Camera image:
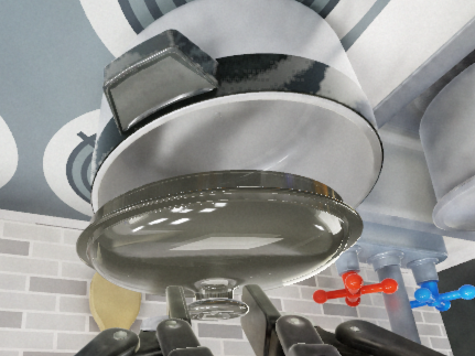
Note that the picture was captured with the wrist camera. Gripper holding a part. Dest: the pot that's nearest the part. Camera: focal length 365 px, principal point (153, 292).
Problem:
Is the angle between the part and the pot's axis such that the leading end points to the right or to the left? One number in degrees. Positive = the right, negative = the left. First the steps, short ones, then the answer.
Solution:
Leading end at (210, 233)
30 mm back along its center line: (213, 296)
If it were straight, that would be at (215, 293)
The difference has a component of 2.1 px to the left
At about 2.28 px/mm, that's 2.1 / 2.28 = 0.9 mm
Its rear end leans asin(0.9 / 30) = 2° that way, so its leading end points to the right
Answer: 2
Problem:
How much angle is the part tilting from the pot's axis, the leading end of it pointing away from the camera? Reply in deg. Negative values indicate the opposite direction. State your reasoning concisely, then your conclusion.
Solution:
Leading end at (210, 233)
30 mm back along its center line: (213, 296)
If it were straight, that would be at (215, 293)
The difference has a component of 2.7 px further from the camera
At about 0.72 px/mm, that's 2.7 / 0.72 = 3.8 mm
Its rear end leans asin(3.8 / 30) = 7° that way, so its leading end points nearer to the camera
Answer: -7
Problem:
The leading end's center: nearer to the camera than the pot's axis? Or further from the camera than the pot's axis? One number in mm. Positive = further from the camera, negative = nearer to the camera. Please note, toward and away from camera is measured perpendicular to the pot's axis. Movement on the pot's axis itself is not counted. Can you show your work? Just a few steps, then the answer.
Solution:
Leading end at (210, 233), pot at (227, 207)
Gap along the axis ≈ 10.0 mm
Pushed straight in, it lands at (208, 214)
Its miss has a component of 5.2 px further from the camera
Scale that way ≈ 1.13 px/mm
Offset = 5.2 / 1.13 = 4.6 mm
Answer: 4.6
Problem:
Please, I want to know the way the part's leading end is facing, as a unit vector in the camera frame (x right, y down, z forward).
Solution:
[-0.02, -0.98, 0.21]
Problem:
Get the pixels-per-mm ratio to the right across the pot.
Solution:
2.2
